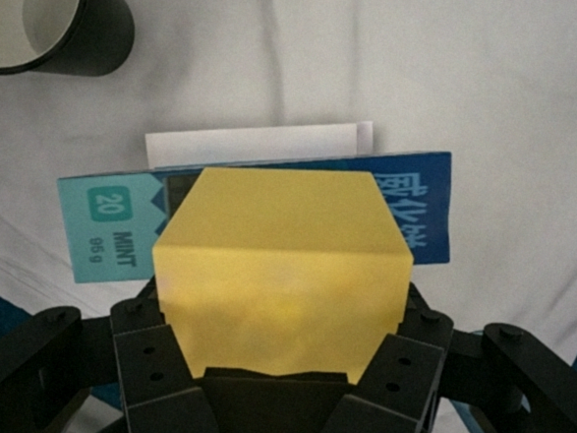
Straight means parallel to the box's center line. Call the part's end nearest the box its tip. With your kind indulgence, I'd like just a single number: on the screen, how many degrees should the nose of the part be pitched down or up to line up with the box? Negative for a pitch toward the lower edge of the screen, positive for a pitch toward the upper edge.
-14.5°
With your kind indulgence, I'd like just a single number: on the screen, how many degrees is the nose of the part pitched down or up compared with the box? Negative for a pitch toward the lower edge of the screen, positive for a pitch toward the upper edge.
+14.5°
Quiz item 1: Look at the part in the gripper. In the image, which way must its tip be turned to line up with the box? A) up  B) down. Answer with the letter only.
B
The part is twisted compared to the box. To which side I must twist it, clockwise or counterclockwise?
Counterclockwise
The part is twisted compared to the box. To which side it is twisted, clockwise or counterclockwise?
Clockwise
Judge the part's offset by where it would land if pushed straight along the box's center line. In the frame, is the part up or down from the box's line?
It's down from the line in the frame.
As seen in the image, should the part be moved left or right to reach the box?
Left
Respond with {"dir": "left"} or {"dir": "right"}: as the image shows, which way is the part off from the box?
{"dir": "right"}
